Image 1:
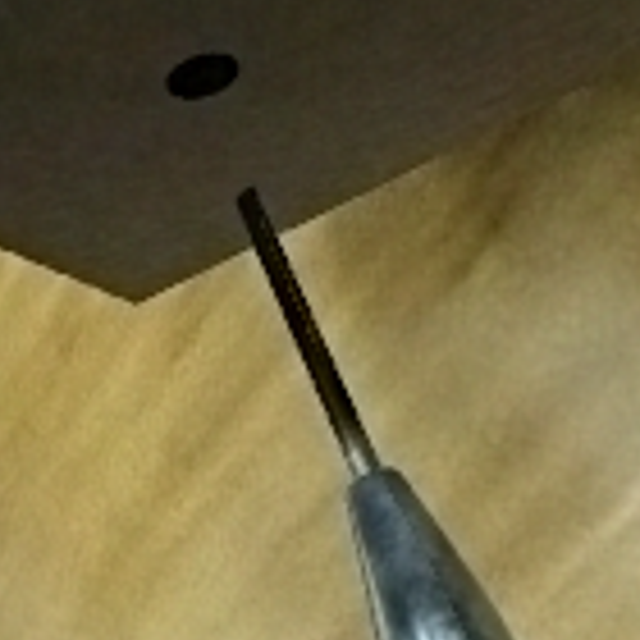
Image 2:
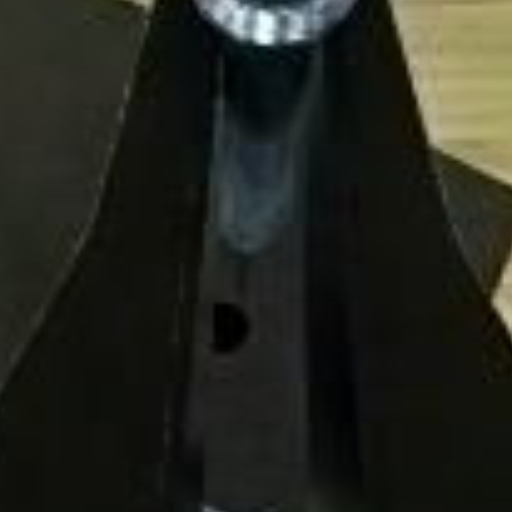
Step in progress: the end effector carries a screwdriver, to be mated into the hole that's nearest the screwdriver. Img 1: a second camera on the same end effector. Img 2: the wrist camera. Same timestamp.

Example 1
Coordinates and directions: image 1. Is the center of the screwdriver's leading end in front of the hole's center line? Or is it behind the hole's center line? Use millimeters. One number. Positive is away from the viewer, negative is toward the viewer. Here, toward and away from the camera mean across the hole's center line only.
-0.5
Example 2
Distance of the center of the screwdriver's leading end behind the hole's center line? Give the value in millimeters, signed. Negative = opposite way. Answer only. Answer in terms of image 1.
-0.5
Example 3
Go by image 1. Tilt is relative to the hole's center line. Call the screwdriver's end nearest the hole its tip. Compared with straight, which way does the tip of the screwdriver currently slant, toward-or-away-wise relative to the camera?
Away from the camera
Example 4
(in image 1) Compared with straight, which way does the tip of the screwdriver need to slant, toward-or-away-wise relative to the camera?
Toward the camera
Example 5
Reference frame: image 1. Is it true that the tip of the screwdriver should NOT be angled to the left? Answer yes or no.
yes
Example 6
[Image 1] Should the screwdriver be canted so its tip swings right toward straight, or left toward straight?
Right
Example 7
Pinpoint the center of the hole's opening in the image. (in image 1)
[202, 76]
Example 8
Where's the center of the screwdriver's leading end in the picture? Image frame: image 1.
[244, 194]
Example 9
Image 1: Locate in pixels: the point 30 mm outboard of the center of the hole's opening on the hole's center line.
[320, 431]
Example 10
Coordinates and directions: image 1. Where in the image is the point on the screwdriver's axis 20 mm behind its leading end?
[343, 416]
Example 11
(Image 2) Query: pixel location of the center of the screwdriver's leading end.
[241, 295]
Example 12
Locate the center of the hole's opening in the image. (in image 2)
[223, 327]
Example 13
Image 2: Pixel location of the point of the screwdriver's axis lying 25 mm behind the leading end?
[247, 232]
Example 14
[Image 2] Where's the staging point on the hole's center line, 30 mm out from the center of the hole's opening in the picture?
[288, 230]
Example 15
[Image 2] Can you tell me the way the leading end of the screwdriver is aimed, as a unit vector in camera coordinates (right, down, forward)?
[0.03, 0.23, 0.97]
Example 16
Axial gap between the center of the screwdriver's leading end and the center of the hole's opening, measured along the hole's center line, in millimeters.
11.2 mm
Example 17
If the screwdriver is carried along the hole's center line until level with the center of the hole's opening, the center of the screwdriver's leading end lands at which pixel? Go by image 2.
[219, 328]
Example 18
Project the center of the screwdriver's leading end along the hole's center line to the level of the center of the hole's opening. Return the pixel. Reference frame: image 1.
[203, 72]
